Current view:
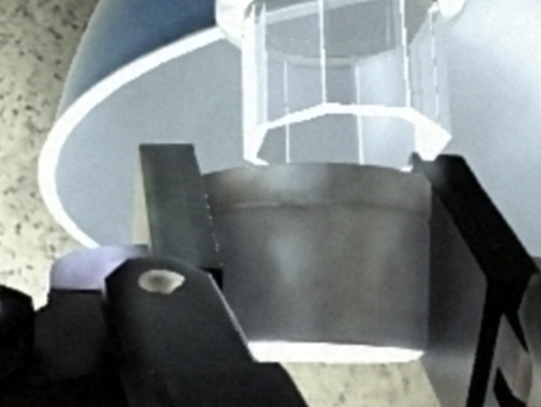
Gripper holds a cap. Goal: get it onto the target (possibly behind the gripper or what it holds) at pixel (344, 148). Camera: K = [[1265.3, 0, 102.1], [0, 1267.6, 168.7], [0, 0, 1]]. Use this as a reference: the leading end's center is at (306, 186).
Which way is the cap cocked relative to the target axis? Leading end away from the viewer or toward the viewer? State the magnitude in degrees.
9.9° toward
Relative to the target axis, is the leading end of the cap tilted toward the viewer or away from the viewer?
Toward
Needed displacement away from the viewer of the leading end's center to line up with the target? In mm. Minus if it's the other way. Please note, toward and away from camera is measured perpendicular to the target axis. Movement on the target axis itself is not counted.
-3
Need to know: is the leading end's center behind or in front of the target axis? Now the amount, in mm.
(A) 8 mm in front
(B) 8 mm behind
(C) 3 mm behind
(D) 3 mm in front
C
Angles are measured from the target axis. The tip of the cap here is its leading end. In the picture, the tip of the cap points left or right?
right
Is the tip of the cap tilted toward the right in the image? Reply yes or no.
yes
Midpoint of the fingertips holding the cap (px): (291, 213)
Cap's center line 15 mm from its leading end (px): (306, 301)
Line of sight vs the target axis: 67.5°
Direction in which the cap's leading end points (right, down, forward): [0.03, -0.98, 0.20]
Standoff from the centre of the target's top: 4 mm
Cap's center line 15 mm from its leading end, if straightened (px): (309, 297)
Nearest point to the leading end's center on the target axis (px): (345, 177)
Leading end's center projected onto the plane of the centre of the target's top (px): (305, 157)
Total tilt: 10.0°
